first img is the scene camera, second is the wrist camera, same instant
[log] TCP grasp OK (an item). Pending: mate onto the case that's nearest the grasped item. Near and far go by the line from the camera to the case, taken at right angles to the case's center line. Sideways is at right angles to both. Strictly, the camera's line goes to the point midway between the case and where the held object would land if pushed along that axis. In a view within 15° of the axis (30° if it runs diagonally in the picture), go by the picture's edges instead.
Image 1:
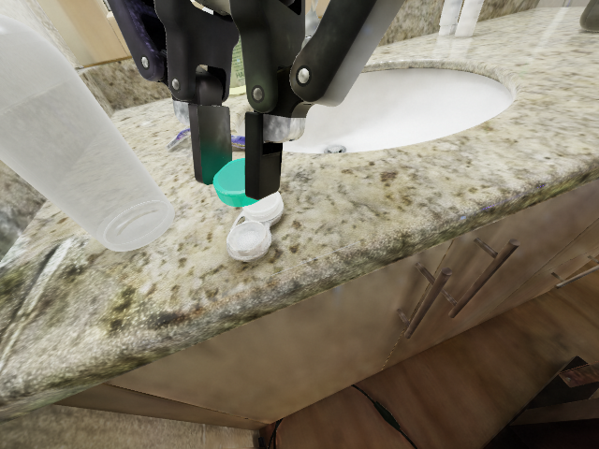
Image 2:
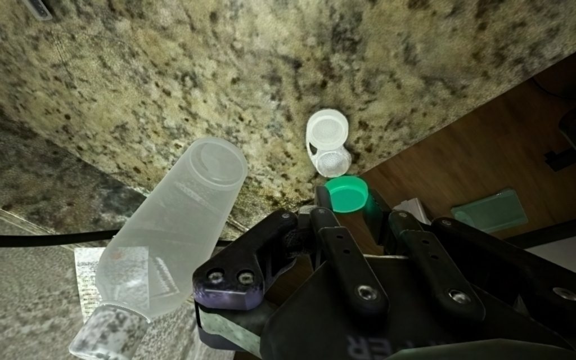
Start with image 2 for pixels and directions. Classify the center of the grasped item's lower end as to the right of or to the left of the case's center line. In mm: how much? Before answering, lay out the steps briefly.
Leading end at [344, 190], case at [332, 165]
Gap along the axis ≈ 37.1 mm
Pushed straight on, it lands at [342, 159]
Its miss has a component of 10.8 px to the right
Scale that way ≈ 1.24 px/mm
Offset = 10.8 / 1.24 = 8.7 mm
Answer: 8.7 mm right

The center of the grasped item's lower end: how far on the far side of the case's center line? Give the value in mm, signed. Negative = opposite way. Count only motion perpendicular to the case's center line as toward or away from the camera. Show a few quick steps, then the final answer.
Image 2: leading end at [344, 190], case at [332, 165]
Image 1: leading end at [245, 186], case at [246, 235]
Let g be the gap along the axis, d the offset away from image 2's camera, and s the offset to the right in image 2
s ≈ 8.7 mm
In image 2 it looks 17.7 mm out along the axis: 0.61 g + 0.79 d - 0.03 s = 17.7
In image 1 it looks 25.6 mm out along the axis: 0.72 g - 0.49 d - 0.49 s = 25.6
Solving: g = 37.3 mm, d = -6.1 mm
Answer: -6.1

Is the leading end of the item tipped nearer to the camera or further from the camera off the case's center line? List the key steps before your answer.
Leading end at [344, 190]
10 mm back along its center line: [346, 202]
If it were straight, that would be at [344, 201]
The difference has a component of 1.3 px further from the camera
At about 1.04 px/mm, that's 1.3 / 1.04 = 1.2 mm
Its rear end leans asin(1.2 / 10) = 7° that way, so its leading end points nearer to the camera
Answer: nearer

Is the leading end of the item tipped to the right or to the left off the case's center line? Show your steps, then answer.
Leading end at [344, 190]
10 mm back along its center line: [346, 202]
If it were straight, that would be at [344, 201]
The difference has a component of 1.1 px to the right
At about 1.54 px/mm, that's 1.1 / 1.54 = 0.7 mm
Its rear end leans asin(0.7 / 10) = 4° that way, so its leading end points to the left
Answer: left
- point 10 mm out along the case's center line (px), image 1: [241, 224]
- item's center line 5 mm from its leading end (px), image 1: [242, 179]
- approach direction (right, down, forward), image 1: [0.14, 0.69, 0.71]
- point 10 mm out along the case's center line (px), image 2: [332, 173]
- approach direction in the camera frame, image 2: [0.14, -0.66, 0.74]
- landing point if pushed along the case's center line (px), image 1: [261, 230]
